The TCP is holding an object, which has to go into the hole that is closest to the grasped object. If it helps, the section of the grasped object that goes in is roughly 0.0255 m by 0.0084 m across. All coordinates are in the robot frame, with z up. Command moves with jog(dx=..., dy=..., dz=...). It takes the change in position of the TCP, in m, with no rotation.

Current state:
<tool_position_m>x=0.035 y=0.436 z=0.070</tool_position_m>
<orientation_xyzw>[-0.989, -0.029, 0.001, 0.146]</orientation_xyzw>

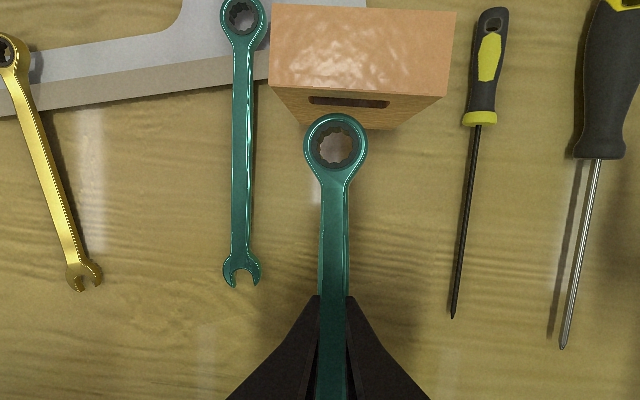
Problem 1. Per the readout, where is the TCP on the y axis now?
0.436
